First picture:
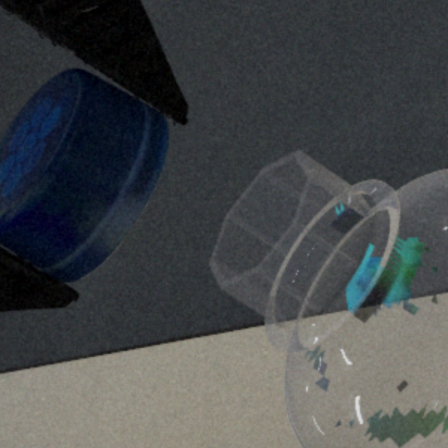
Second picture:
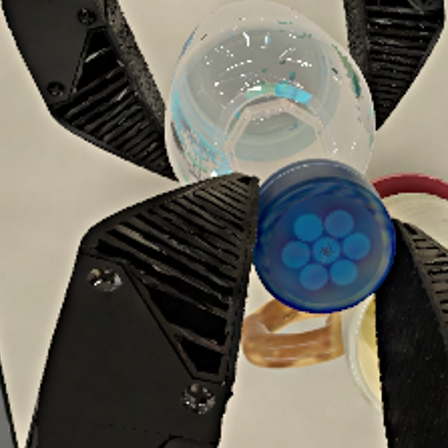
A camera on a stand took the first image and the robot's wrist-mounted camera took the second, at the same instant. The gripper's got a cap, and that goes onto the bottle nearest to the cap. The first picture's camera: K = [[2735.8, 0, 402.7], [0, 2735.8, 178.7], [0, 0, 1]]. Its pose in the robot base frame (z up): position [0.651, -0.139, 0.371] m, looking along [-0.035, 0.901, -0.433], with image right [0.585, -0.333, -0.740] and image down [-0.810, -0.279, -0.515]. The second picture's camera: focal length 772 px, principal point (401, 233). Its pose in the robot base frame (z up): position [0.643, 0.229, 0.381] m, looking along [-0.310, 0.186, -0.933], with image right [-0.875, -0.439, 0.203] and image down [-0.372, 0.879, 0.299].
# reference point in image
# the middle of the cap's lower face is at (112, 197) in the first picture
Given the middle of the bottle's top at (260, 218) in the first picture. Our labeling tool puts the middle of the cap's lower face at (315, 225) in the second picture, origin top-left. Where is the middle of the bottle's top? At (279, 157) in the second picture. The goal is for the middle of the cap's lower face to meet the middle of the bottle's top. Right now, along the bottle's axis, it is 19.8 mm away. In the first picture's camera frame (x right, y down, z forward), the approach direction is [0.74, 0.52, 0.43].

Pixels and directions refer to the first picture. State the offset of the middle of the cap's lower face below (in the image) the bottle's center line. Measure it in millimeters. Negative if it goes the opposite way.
10.2
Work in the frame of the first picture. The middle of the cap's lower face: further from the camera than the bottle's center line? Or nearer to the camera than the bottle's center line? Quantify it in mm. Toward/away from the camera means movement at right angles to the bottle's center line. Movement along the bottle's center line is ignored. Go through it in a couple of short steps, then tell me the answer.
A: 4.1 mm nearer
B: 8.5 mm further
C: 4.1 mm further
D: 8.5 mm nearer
The first picture: leading end at (112, 197), bottle at (260, 218)
The second picture: leading end at (315, 225), bottle at (279, 157)
Let g be the gap along the axis, d the offset away from the first picture's camera, and s the offset downward in the first picture
s ≈ 10.2 mm
In the first picture it looks 21.5 mm out along the axis: 0.92 g + 0.4 d - 0.01 s = 21.5
In the second picture it looks 16.5 mm out along the axis: 0.21 g + 0.82 d + 0.53 s = 16.5
Solving: g = 19.8 mm, d = 8.5 mm
Answer: B
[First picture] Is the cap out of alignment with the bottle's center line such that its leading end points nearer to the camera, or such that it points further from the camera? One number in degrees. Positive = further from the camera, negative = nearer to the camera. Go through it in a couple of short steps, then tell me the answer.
If it were straight, the cap would be seen about 69° from end-on
It's seen about 70° from end-on
Its tail end leans 70 - 69 = 1° further from the camera, so its leading end points nearer to the camera
Answer: -1
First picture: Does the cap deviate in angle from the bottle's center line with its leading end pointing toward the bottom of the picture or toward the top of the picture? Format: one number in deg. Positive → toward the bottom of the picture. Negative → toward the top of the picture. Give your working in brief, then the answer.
Leading end at (112, 197)
10 mm back along its center line: (60, 167)
If it were straight, that would be at (62, 165)
The difference has a component of 2.5 px toward the bottom of the picture
At about 6.35 px/mm, that's 2.5 / 6.35 = 0.4 mm
Its tail end leans asin(0.4 / 10) = 2° that way, so its leading end points toward the top of the picture
Answer: -2
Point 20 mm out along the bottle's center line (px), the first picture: (163, 153)
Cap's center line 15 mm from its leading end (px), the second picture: (325, 248)
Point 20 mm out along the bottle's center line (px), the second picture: (284, 176)
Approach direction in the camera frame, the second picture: [-0.20, -0.30, 0.93]
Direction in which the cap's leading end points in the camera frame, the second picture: [-0.23, -0.33, 0.92]
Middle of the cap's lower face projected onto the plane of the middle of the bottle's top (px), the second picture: (308, 202)
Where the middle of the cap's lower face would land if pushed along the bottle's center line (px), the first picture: (208, 260)
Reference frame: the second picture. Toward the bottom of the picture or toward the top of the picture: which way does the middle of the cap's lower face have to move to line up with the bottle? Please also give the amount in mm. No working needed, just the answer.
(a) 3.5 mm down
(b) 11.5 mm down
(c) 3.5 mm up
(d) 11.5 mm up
d
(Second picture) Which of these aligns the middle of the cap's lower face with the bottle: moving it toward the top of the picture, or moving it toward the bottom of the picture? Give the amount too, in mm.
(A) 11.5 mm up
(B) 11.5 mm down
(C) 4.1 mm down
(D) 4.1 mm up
A
